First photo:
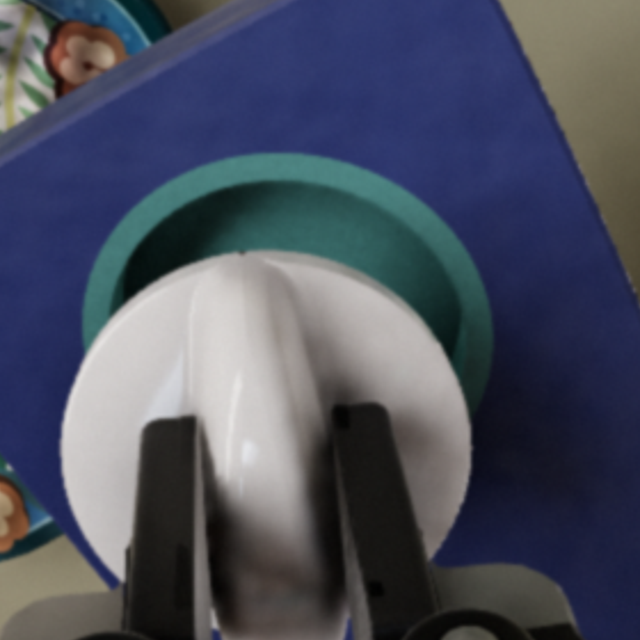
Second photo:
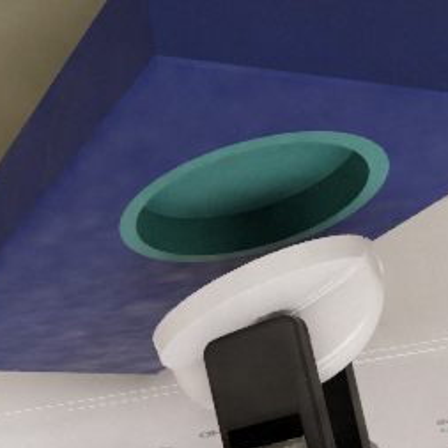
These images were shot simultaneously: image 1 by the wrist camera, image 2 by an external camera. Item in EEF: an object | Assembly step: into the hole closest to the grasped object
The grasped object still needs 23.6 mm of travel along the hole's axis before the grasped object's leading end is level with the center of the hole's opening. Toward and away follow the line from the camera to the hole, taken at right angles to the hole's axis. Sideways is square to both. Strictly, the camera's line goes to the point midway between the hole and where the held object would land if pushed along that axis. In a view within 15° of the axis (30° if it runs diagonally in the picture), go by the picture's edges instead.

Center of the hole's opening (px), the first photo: (285, 348)
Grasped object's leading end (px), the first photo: (266, 444)
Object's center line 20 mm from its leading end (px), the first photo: (268, 519)
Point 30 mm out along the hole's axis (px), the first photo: (265, 473)
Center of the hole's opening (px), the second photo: (247, 205)
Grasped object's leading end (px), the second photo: (259, 298)
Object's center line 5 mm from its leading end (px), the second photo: (267, 317)
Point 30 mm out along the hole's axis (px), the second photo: (264, 324)
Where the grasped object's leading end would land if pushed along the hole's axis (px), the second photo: (245, 205)
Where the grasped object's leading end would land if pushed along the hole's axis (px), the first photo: (281, 349)

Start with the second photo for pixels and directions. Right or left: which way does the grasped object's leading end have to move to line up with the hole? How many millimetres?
0 mm

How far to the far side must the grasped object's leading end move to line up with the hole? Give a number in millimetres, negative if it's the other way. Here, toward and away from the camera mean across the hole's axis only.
0
